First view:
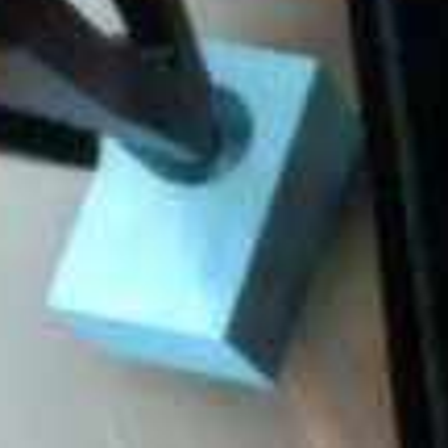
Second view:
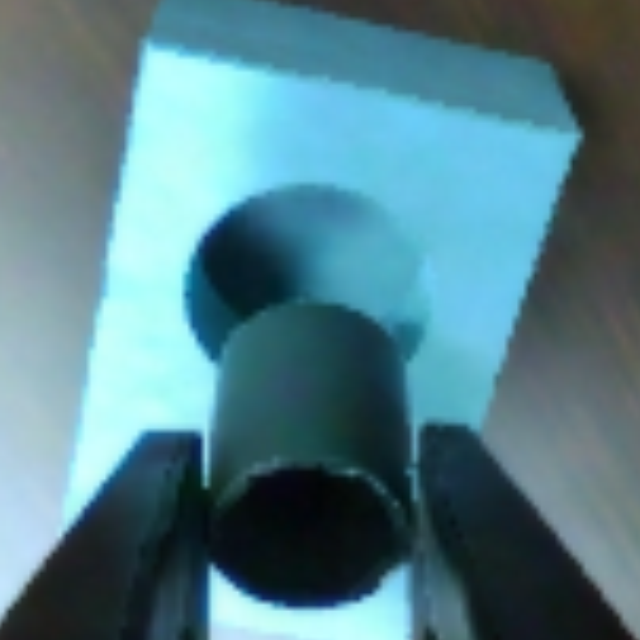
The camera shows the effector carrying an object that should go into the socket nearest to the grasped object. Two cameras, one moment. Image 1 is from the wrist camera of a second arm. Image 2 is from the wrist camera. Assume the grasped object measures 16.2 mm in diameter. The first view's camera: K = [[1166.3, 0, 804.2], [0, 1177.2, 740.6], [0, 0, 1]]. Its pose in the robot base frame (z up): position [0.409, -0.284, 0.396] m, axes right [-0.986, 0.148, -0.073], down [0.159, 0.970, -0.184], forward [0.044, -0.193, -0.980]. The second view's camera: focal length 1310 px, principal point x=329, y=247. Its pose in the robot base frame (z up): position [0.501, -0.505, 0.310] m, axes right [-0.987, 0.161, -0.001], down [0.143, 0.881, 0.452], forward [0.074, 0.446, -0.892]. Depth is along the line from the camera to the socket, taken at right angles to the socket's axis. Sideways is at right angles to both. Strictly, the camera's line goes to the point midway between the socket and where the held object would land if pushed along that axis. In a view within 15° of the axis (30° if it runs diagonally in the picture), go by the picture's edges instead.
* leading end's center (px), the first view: x=183, y=142
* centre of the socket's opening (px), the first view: x=198, y=134
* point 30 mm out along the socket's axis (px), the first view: x=89, y=4
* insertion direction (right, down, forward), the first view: [0.07, 0.18, 0.98]
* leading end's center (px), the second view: x=312, y=374
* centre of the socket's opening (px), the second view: x=309, y=298
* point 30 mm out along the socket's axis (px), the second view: x=302, y=521
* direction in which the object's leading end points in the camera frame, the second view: [0.00, -0.54, 0.84]
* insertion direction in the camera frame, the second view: [0.00, -0.45, 0.89]
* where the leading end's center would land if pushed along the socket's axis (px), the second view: x=313, y=348
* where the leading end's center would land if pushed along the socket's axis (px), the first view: x=196, y=158
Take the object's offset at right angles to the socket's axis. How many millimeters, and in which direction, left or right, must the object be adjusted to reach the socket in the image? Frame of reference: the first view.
3 mm, right
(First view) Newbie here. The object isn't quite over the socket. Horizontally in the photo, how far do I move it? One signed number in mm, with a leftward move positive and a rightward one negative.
-3 mm
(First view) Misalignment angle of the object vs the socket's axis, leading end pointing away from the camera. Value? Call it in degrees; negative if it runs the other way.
4.1
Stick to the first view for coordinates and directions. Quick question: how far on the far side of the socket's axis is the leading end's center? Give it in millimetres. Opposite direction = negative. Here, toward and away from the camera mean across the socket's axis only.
-4
